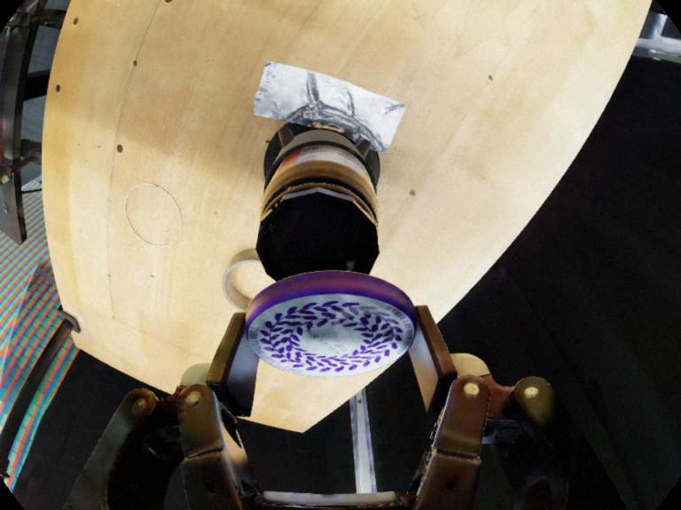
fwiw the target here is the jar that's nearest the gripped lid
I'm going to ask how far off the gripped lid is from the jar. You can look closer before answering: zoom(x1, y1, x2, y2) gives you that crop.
zoom(210, 110, 550, 450)
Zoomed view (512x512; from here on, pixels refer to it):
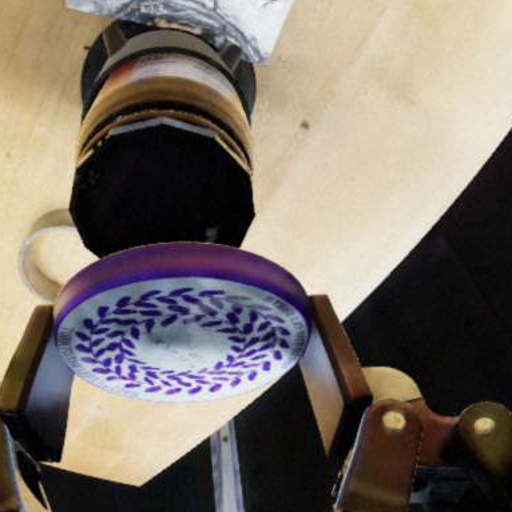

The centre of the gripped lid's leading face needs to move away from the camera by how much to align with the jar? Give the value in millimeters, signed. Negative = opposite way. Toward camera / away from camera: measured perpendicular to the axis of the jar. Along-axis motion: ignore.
-10

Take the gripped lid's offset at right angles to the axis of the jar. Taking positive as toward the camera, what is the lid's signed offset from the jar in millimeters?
-10 mm

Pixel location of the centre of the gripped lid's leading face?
(182, 329)

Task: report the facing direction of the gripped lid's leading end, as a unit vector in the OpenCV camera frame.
[-0.04, -0.68, 0.73]

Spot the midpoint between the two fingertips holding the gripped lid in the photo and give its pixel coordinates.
(182, 314)

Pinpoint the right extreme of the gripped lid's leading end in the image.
(305, 326)

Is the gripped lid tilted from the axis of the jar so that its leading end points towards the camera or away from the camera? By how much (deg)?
towards, 8.8°

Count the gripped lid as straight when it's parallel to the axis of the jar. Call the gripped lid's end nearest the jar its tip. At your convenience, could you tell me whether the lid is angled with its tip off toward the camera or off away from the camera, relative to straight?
Toward

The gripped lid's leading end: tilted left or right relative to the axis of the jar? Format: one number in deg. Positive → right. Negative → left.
-1.2

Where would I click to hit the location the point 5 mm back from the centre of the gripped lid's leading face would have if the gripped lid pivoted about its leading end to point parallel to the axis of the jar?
(182, 343)

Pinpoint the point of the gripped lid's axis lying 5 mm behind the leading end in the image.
(182, 345)

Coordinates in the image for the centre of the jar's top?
(161, 212)

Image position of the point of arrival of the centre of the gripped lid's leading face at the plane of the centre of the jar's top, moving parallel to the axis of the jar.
(181, 238)

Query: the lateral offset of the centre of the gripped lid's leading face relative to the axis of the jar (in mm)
12 mm
